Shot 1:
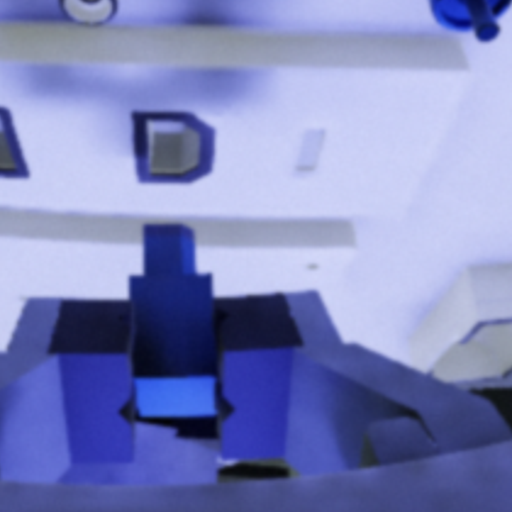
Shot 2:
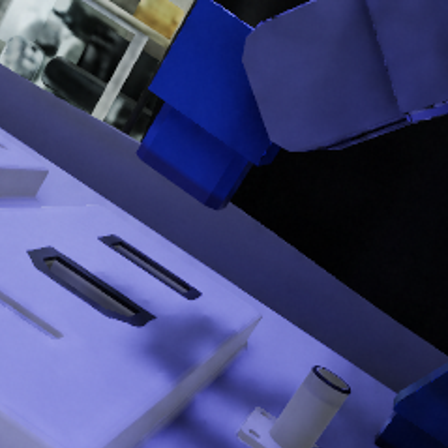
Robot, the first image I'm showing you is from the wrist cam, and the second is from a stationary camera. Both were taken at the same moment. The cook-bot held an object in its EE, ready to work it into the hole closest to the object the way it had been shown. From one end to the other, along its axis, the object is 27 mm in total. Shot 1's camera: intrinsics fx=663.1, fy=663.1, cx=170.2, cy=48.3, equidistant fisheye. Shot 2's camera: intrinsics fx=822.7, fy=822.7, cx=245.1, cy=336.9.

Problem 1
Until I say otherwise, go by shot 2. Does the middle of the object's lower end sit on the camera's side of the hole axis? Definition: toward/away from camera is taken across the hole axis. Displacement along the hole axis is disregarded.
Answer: yes
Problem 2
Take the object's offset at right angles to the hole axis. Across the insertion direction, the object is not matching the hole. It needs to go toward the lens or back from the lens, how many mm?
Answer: Back from the lens, 1.5 mm.
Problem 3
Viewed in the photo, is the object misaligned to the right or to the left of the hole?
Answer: Right
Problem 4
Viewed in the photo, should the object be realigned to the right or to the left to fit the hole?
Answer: Left
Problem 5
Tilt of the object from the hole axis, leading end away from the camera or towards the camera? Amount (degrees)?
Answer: away, 4.5°
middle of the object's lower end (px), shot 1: (170, 248)
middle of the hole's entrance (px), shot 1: (173, 150)
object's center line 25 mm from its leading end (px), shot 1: (175, 387)
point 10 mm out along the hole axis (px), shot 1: (171, 193)
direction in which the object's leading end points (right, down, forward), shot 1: [-0.03, -0.68, 0.73]
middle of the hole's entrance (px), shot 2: (88, 286)
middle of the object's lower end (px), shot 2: (179, 181)
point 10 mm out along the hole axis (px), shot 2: (116, 238)
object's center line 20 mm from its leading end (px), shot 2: (243, 76)
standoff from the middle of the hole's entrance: 24.2 mm
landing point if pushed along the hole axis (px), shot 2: (108, 301)
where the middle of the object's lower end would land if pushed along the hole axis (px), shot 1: (175, 136)
